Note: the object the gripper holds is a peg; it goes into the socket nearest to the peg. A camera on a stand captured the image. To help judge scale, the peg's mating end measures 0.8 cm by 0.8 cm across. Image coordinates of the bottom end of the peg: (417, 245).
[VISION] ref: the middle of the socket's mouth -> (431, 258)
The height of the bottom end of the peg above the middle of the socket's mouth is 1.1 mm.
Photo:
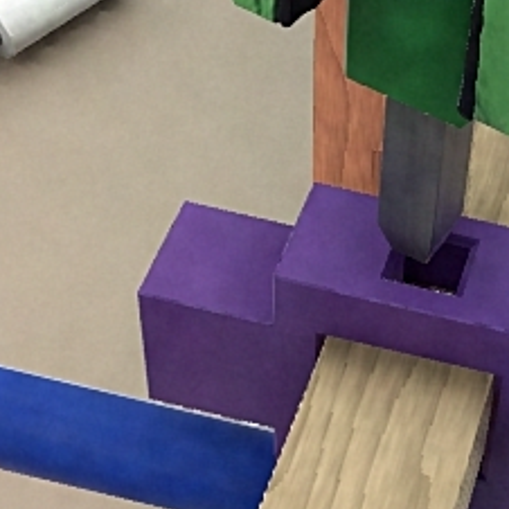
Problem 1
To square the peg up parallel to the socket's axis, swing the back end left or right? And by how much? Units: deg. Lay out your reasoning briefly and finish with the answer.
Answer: Leading end at (417, 245)
30 mm back along its center line: (435, 59)
If it were straight, that would be at (433, 58)
The difference has a component of 2.1 px right
At about 8.97 px/mm, that's 2.1 / 8.97 = 0.2 mm
Its back end leans asin(0.2 / 30) = 0° that way
So: 0°
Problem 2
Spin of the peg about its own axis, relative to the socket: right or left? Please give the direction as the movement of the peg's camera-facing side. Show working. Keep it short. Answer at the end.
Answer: Across its leading end, its midline runs from (397, 235) to (437, 254)
Matched to the socket, that would run from (394, 239) to (440, 250)
So it's rolled about 16° left
So: Left
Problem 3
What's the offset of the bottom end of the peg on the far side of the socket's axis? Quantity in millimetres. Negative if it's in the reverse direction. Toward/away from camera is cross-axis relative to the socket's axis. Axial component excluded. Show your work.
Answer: Leading end at (417, 245), socket at (431, 258)
Gap along the axis ≈ 1.1 mm
Pushed straight in, it lands at (417, 251)
Its miss has a component of 5.9 px farther from the camera
Scale that way ≈ 5.71 px/mm
Offset = 5.9 / 5.71 = 1.0 mm
So: 1.0
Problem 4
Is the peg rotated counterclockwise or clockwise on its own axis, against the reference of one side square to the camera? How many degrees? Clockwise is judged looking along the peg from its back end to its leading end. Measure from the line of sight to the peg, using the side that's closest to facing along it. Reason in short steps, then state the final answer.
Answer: Across its leading end, its midline runs from (397, 235) to (437, 254)
Square to the camera, that would run from (394, 242) to (440, 247)
So it's rolled about 26° clockwise
So: 26° clockwise
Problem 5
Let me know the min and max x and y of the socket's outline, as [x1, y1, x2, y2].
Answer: [385, 225, 475, 293]
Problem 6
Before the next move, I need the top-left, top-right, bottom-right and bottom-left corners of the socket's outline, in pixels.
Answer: (404, 225), (475, 241), (458, 293), (385, 276)
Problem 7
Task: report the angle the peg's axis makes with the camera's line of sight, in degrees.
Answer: 44
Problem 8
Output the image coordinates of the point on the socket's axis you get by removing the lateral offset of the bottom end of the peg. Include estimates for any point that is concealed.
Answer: (431, 252)
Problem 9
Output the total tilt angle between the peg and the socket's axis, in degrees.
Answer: 0
